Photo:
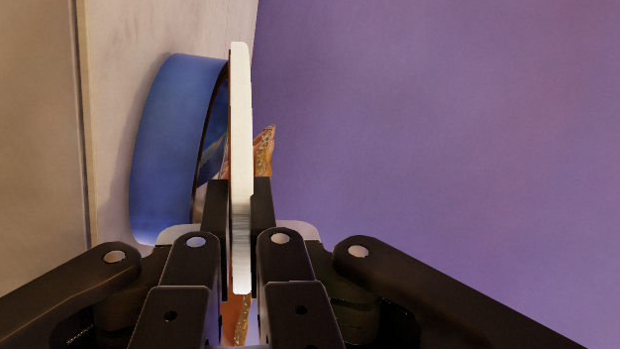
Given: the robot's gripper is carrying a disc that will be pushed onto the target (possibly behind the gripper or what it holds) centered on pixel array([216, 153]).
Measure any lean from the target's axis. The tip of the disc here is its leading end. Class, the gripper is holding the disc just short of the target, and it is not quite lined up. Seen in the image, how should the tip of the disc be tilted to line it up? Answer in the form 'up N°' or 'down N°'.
up 10°

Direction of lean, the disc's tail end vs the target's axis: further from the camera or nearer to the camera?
Further

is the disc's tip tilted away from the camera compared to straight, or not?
no

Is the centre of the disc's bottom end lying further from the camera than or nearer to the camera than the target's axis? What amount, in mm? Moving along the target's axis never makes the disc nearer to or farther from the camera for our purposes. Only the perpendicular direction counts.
Can't tell exactly from this view: somewhere between 34.0 mm nearer and 19.0 mm nearer. A closer look or another angle would help.

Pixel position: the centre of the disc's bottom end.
(230, 162)

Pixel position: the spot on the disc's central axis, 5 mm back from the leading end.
(241, 162)

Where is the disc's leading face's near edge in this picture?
(227, 160)

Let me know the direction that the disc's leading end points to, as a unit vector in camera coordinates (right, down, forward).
[-1.00, 0.01, -0.05]

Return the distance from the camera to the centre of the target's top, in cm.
21.3 cm

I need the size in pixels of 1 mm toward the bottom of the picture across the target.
2.0

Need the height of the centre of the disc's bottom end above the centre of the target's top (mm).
10.4

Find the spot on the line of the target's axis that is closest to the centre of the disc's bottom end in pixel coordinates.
(236, 156)

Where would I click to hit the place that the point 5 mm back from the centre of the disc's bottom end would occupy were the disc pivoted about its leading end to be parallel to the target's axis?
(241, 164)
